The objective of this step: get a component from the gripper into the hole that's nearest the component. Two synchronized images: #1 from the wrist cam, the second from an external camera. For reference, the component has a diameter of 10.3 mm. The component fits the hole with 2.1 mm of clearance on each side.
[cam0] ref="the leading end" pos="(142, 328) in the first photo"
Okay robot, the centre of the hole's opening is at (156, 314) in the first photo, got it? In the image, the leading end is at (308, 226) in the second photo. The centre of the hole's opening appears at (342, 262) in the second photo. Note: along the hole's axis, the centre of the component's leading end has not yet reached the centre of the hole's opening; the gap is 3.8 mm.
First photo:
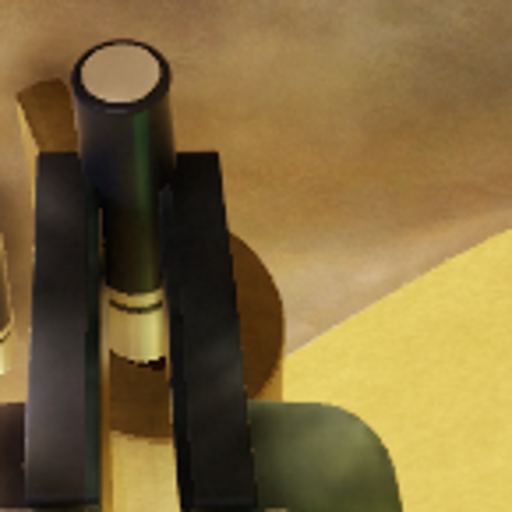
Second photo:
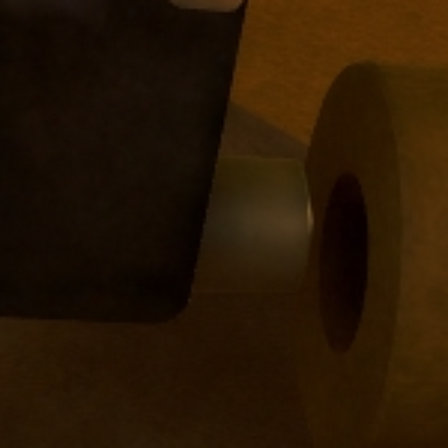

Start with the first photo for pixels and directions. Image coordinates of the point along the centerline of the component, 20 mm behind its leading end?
(133, 225)

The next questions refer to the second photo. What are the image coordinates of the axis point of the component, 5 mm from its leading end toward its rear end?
(243, 224)

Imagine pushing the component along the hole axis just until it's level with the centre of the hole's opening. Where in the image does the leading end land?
(356, 228)

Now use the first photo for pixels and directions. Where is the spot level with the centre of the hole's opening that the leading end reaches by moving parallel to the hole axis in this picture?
(143, 344)

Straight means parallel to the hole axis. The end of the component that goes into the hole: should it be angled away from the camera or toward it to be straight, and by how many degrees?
Away from the camera, 2°

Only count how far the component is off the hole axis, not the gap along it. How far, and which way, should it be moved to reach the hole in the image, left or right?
2.0 mm right

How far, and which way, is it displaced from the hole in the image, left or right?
2.0 mm left

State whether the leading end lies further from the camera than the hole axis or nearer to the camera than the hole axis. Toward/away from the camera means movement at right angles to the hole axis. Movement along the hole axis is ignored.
Nearer

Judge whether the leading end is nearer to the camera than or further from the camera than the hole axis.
Nearer

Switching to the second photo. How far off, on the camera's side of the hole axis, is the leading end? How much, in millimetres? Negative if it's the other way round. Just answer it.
3.5
